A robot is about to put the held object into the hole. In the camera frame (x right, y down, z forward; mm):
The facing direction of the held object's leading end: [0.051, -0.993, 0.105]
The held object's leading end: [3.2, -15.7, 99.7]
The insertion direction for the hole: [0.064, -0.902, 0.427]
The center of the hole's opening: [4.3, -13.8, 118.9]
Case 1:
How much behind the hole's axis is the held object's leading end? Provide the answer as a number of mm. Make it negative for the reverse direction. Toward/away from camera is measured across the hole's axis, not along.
-18.1
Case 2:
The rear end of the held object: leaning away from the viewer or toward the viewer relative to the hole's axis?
away
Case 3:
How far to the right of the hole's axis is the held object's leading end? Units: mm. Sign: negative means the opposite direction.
-0.7
